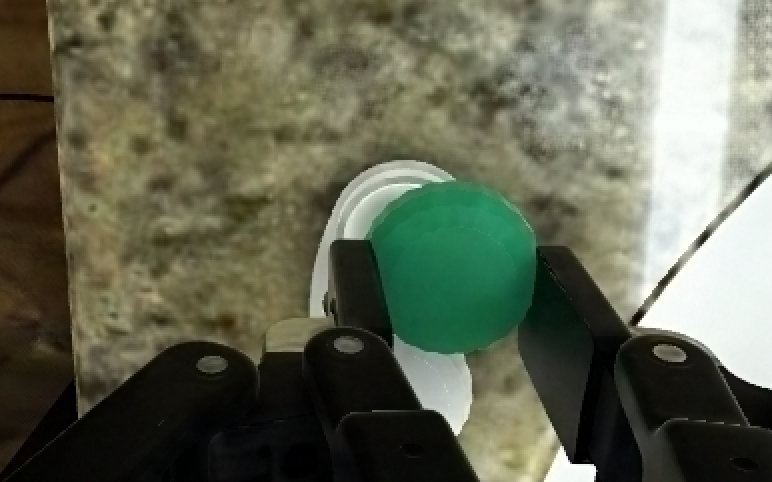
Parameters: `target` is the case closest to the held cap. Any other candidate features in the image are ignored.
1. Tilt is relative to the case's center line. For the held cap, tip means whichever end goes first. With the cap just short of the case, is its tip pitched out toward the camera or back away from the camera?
Out toward the camera

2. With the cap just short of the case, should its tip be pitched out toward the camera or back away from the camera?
Back away from the camera

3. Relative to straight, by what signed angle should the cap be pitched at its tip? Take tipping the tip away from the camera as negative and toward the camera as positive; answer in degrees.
-7°

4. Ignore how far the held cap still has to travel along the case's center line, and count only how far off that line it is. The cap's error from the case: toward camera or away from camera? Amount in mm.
Away from camera, 2.1 mm.

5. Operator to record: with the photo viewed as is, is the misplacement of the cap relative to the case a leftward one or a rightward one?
Rightward
